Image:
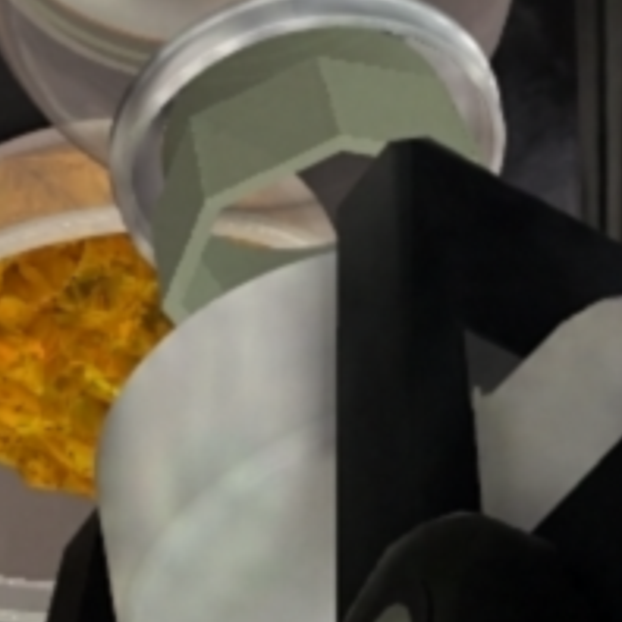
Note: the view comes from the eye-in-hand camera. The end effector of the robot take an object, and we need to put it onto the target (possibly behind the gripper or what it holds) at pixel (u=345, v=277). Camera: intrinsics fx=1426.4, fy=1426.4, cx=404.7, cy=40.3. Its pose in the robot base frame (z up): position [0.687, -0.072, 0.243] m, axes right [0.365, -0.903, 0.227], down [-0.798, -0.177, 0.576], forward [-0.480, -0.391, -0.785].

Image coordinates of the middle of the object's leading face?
(344, 426)

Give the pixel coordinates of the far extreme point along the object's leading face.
(382, 562)

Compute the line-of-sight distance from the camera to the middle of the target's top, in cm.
11.5 cm

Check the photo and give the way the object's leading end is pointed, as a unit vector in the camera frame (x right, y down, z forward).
[-0.30, -0.56, 0.77]

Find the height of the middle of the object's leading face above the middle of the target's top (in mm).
15

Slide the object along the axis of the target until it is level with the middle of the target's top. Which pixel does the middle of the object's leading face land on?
(306, 270)

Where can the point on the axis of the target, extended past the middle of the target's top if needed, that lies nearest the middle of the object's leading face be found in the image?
(388, 431)

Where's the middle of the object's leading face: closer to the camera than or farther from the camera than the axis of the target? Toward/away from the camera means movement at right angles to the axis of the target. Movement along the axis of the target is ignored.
Closer

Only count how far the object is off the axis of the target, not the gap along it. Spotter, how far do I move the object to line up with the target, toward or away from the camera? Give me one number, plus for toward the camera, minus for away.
-2 mm

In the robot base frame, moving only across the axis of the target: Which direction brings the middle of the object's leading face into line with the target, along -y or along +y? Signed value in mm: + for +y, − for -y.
-3

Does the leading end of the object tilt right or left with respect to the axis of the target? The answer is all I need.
Left

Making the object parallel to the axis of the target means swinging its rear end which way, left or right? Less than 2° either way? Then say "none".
Left

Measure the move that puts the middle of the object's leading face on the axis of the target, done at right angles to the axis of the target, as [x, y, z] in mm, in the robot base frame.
[-0.2, -3.4, 0.0]

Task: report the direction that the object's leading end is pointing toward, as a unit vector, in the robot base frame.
[-0.04, 0.07, -1.00]

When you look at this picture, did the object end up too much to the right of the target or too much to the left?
left

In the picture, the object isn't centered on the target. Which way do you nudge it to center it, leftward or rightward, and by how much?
Rightward, 3 mm
